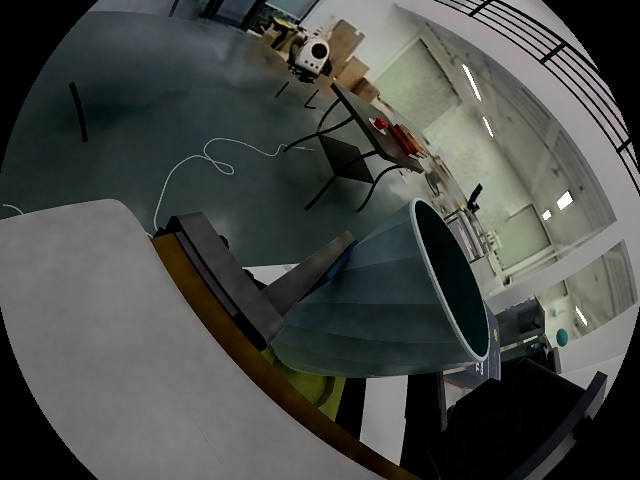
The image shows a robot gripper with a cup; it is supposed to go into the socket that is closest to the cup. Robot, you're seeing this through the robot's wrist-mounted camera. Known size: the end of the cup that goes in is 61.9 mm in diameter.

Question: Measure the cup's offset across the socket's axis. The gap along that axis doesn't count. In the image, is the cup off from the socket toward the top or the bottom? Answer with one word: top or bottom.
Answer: top
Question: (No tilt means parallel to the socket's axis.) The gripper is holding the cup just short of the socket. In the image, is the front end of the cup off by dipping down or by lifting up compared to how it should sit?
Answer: down
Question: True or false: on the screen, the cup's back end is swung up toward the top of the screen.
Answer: True
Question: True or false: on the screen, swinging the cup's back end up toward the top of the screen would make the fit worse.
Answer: True
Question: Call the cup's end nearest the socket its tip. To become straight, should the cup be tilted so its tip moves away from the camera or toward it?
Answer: It should be tilted so its tip moves away from the camera.
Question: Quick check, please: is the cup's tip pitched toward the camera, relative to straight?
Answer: Yes
